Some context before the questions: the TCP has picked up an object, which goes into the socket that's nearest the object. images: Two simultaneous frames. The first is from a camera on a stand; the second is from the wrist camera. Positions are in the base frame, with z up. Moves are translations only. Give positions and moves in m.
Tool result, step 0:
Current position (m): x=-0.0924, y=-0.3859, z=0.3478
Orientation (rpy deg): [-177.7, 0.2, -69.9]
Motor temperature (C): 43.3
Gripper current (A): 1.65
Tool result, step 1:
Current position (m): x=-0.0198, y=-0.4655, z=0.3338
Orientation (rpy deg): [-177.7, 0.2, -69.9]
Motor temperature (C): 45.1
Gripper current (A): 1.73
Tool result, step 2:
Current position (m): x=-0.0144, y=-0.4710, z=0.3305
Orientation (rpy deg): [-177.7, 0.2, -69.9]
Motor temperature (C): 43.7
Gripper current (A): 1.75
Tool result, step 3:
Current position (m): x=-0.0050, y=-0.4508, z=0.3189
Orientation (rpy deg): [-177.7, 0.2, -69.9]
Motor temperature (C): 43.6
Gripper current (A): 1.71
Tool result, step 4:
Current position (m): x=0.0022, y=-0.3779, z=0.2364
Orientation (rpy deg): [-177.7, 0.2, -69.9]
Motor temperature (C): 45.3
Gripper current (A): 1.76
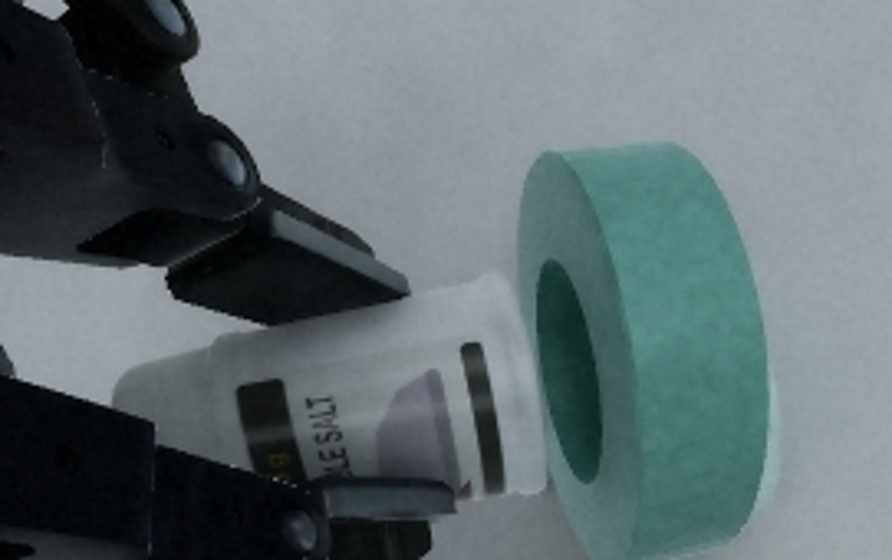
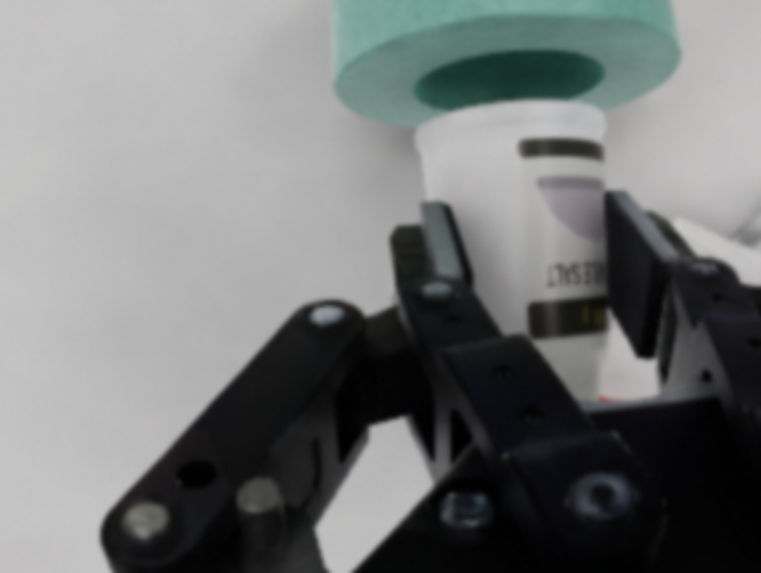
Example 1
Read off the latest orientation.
[-177.7, 0.2, -69.9]

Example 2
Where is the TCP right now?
x=0.0022, y=-0.3779, z=0.2364

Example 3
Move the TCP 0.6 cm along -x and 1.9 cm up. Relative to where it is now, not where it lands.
x=-0.0060, y=0.0000, z=0.0190
